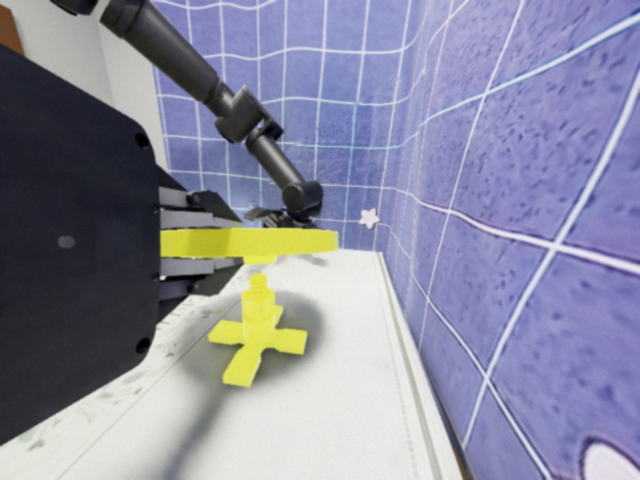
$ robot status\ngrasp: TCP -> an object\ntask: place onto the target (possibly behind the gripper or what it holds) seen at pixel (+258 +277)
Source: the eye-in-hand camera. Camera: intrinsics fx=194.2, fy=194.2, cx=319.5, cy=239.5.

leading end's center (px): [259, 262]
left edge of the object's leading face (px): [241, 263]
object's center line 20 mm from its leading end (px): [259, 245]
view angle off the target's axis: 62°
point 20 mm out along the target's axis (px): [257, 262]
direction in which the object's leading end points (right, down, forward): [0.02, 1.00, -0.02]
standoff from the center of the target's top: 20.0 mm
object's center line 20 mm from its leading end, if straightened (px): [258, 246]
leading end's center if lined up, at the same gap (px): [257, 262]
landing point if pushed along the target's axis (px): [259, 277]

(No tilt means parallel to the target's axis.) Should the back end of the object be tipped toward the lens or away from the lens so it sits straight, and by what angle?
Toward the lens, 19°

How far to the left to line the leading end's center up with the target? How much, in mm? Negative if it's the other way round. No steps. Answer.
1.7

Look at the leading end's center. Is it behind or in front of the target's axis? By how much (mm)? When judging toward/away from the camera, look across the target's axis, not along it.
Hard to tell from this view: somewhere between 7.0 mm in front and 5.0 mm behind. A closer look or another angle would help.
